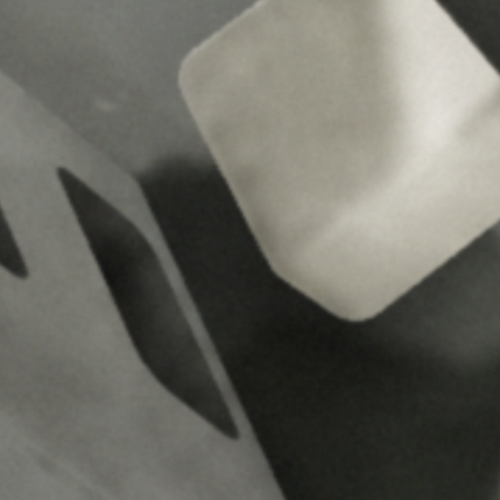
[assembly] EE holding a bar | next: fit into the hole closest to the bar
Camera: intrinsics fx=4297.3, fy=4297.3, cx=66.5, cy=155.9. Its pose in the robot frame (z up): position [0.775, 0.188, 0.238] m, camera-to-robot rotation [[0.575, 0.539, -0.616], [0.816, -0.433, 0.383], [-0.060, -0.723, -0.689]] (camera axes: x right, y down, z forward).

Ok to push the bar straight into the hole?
No. Twist the bar 5° clockwise, as seen from its tail end. Move the bar 1 mm toward the bottom of the picture and 2 mm toward the viewer. Then push it straight in.

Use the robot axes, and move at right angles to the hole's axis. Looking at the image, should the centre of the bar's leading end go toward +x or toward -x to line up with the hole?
+x

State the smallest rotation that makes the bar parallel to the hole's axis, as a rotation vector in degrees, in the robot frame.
[0, 0, 0]

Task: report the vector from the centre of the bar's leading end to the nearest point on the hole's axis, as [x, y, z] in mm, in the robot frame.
[2.1, -1.2, 0.7]

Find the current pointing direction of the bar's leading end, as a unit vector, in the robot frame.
[-0.26, -0.79, -0.55]

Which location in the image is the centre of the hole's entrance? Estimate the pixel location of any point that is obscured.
[147, 302]

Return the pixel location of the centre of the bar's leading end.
[252, 203]

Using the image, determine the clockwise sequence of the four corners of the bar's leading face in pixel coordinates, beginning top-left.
[158, 70], [238, 133], [349, 340], [269, 279]

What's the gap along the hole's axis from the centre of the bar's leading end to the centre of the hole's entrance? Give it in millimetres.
12 mm

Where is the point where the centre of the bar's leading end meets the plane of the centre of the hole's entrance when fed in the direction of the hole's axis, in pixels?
[144, 287]

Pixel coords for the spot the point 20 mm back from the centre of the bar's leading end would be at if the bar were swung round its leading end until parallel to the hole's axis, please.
[444, 53]

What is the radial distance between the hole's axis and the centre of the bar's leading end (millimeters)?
3 mm

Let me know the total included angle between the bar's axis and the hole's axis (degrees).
0°
